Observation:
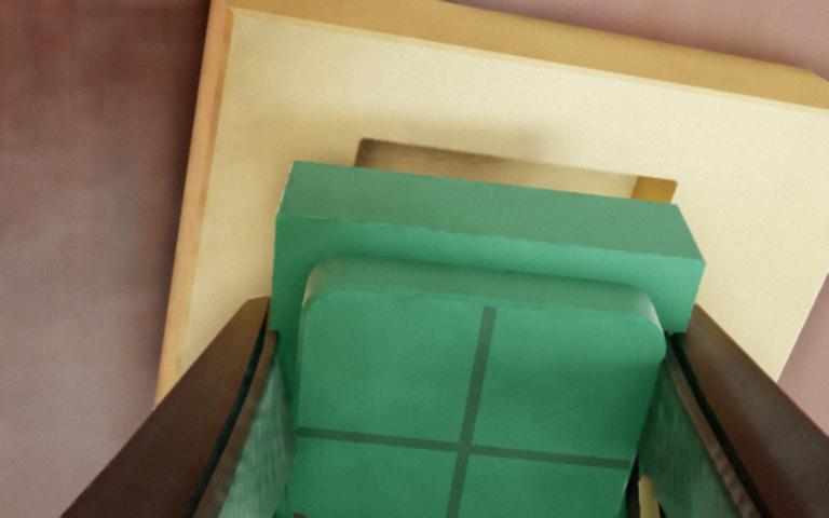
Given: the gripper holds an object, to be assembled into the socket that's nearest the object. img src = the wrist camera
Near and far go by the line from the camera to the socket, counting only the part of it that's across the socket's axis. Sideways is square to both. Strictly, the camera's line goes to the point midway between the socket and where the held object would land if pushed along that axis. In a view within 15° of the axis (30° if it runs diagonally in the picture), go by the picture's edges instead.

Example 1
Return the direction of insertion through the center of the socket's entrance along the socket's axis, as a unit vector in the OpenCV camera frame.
[-0.22, -0.48, 0.85]
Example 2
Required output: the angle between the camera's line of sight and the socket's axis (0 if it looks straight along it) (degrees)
36
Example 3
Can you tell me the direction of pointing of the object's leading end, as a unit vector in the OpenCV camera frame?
[0.02, -0.49, 0.87]
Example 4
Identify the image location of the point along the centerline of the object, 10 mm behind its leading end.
(463, 414)
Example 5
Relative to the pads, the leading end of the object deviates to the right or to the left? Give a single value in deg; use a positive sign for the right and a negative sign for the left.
0
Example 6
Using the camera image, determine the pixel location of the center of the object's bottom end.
(460, 342)
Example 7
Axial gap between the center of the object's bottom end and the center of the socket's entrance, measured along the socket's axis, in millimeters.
21.4 mm
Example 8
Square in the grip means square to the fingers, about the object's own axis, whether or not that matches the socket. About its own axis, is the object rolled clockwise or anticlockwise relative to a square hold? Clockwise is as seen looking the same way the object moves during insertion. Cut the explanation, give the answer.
clockwise
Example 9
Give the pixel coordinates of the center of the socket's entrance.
(483, 308)
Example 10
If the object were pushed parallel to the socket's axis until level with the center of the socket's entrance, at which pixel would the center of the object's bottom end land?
(407, 231)
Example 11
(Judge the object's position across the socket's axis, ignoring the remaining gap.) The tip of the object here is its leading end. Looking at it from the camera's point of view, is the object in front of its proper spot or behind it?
front
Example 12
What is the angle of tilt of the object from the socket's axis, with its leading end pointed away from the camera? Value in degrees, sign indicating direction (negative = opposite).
6
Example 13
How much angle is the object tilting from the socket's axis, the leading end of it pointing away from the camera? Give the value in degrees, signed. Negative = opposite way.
6
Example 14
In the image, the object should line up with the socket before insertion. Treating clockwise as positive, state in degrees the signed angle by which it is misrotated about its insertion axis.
-7°
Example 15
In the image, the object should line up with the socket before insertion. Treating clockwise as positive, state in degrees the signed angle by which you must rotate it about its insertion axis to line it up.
+7°
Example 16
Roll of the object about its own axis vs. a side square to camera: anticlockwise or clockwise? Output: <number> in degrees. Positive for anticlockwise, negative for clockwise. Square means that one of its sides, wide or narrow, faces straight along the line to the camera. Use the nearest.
-10
